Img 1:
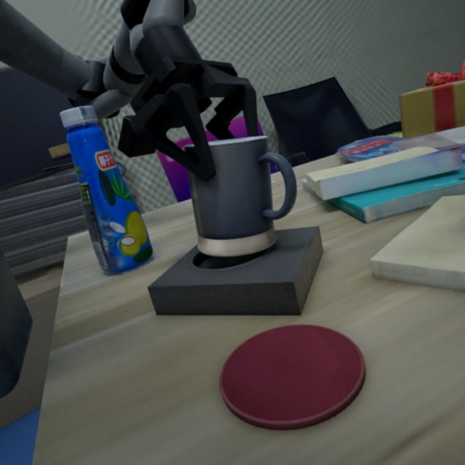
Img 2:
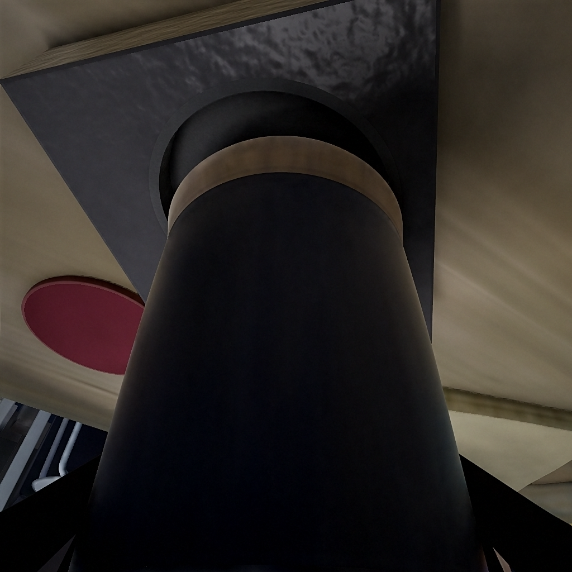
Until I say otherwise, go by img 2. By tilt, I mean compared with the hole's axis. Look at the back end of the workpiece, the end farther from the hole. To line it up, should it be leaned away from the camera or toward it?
Toward it

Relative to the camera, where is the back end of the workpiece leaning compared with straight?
Away from the camera

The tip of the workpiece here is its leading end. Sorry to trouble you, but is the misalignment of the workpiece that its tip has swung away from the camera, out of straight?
No

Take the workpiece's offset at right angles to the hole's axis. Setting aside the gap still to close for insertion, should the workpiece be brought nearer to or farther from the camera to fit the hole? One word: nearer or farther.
nearer

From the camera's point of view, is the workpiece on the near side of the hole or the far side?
The far side.

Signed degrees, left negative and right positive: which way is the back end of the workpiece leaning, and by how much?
+5°

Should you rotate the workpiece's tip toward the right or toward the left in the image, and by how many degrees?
Toward the right, 5°

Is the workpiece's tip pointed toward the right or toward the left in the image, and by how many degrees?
Toward the left, 5°

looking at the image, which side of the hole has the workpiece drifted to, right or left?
right
